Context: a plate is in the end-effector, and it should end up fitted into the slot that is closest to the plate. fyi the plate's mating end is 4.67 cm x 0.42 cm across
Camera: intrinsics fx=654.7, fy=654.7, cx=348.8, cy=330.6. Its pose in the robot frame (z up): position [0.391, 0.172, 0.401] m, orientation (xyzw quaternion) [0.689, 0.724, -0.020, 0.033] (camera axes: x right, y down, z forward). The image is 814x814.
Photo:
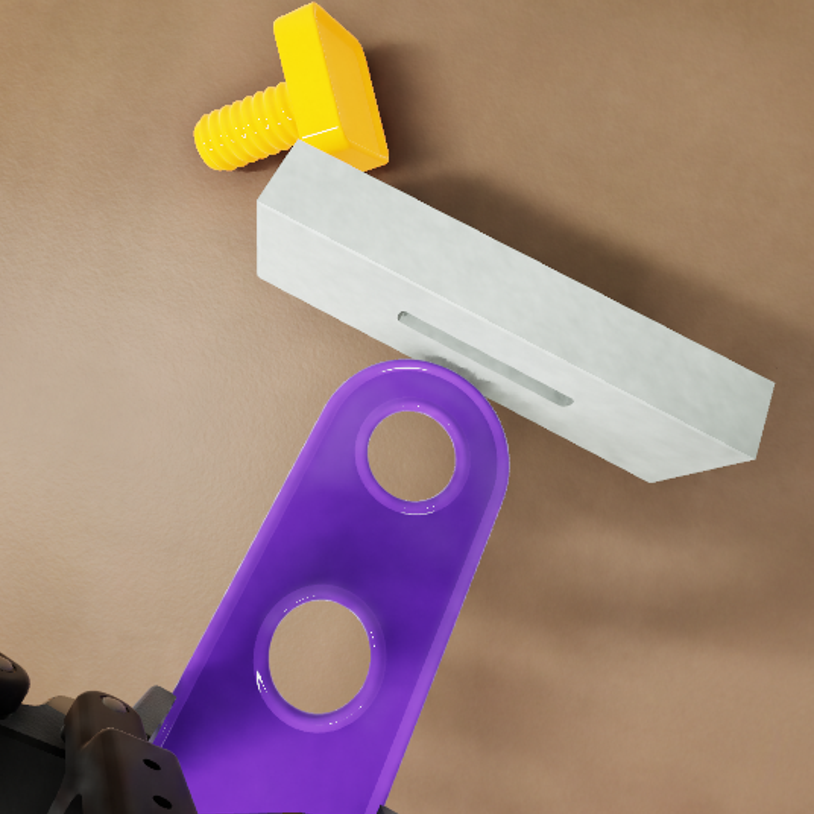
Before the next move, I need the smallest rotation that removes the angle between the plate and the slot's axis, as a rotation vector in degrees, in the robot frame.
[0, 1, 0]
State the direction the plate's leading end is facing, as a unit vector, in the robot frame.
[-0.83, 0.38, -0.42]
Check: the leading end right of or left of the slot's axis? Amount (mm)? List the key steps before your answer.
Leading end at (451, 371), slot at (483, 359)
Gap along the axis ≈ 2.7 mm
Pushed straight in, it lands at (454, 363)
Its miss has a component of 24.7 px left
Scale that way ≈ 3.8 px/mm
Offset = 24.7 / 3.8 = 6.5 mm
Final answer: left, 6.5 mm
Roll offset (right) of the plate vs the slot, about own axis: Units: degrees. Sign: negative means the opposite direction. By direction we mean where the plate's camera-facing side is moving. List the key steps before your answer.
Across its leading end, its midline runs from (423, 356) to (479, 385)
Matched to the slot, that would run from (422, 356) to (479, 385)
So it's rolled about 0°
Final answer: 0
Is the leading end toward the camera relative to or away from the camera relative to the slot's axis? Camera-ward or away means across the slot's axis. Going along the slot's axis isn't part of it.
away
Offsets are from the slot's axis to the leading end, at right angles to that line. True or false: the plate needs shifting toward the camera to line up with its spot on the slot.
True
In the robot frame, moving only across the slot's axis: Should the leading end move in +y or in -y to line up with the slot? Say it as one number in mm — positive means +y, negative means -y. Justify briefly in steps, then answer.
Move right ≈ 6.5 mm, along [0.36, 0.92, 0.12]
Move away from the camera ≈ -10.2 mm, along [0.42, -0.05, -0.90]
y: 6.5 × 0.92 + -10.2 × -0.05 = 6.5 mm
Final answer: 6.5
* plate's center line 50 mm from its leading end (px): (372, 541)
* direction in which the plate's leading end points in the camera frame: [0.45, -0.81, 0.37]
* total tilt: 1°
